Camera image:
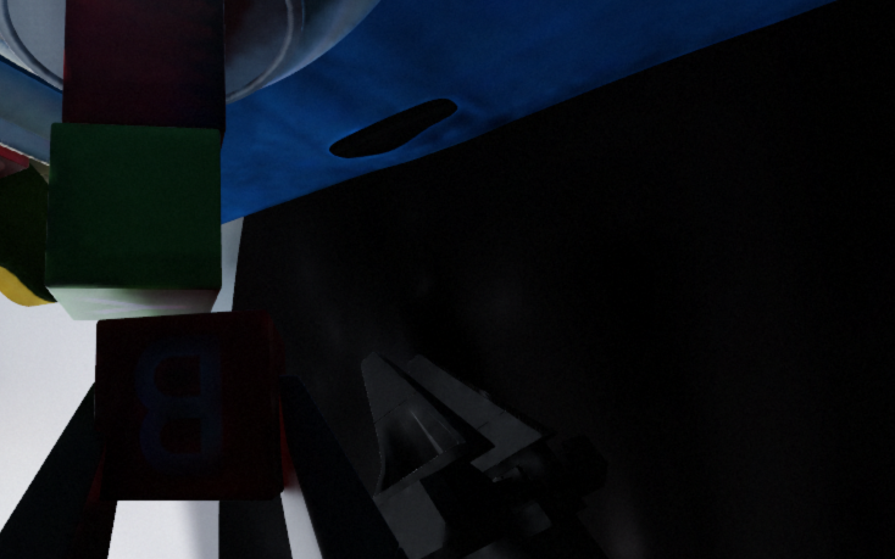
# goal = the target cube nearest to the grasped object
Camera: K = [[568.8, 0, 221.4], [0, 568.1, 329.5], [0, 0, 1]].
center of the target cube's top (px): (137, 307)
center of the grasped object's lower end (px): (199, 331)
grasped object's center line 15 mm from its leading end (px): (200, 410)
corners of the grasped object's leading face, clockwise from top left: (94, 318), (267, 307), (285, 341), (150, 348)
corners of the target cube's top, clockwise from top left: (41, 287), (222, 289), (208, 322), (71, 321)
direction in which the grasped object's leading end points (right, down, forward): [-0.02, -0.98, 0.21]
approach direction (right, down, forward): [-0.01, -0.99, 0.17]
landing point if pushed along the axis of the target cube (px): (199, 306)

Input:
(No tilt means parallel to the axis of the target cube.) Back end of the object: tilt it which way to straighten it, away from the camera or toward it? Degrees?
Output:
Away from the camera, 2°

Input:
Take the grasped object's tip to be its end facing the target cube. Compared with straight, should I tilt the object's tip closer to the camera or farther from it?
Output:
Closer to the camera.

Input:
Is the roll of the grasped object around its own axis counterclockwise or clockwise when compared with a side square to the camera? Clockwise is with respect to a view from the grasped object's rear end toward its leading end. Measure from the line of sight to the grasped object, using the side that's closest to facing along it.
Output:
counterclockwise

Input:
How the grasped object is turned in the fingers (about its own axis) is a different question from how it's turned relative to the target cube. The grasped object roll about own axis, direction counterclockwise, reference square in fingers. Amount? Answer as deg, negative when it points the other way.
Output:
+12

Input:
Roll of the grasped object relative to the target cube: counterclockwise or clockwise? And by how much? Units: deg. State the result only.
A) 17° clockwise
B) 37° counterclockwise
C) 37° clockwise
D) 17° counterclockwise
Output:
D
